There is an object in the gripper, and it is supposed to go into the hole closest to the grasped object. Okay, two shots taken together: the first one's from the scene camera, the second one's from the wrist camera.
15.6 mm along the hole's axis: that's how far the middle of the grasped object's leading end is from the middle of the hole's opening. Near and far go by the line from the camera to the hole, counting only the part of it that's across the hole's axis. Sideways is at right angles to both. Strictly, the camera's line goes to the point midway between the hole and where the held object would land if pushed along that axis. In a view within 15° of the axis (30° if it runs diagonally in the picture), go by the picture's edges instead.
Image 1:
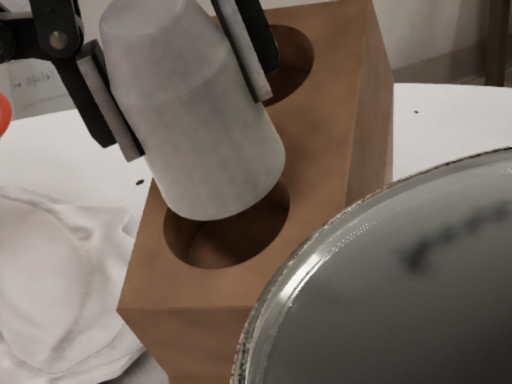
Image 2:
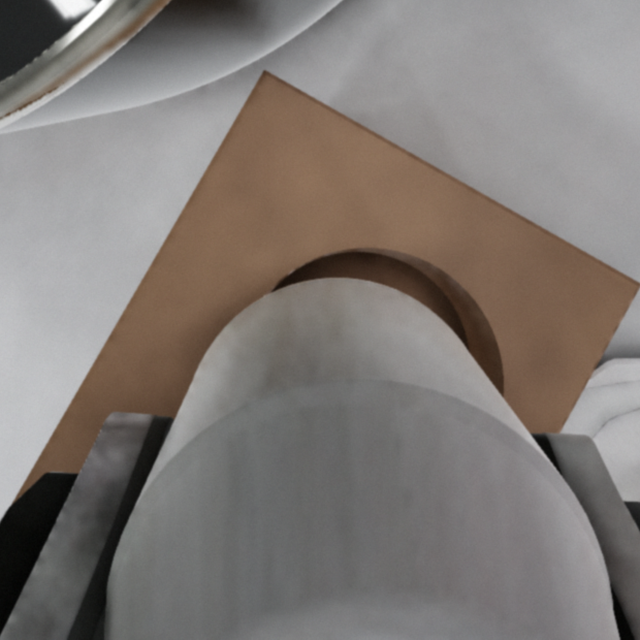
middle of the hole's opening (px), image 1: (225, 212)
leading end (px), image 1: (223, 170)
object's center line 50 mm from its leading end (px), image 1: (167, 60)
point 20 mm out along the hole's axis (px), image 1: (206, 178)
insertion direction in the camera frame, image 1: [0.29, 0.60, 0.75]
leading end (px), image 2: (336, 426)
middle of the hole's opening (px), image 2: (367, 384)
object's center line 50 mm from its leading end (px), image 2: (358, 631)
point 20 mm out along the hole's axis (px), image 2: (379, 406)
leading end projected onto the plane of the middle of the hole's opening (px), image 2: (332, 405)
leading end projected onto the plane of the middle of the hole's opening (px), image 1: (237, 198)
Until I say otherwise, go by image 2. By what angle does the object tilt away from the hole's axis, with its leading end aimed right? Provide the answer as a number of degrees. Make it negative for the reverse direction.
+1
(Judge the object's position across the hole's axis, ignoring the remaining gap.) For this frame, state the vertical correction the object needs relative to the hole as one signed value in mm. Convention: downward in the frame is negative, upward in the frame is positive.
+3.7 mm
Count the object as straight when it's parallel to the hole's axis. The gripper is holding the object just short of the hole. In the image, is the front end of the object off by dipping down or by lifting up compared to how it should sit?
up
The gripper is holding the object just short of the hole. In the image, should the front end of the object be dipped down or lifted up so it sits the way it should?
down
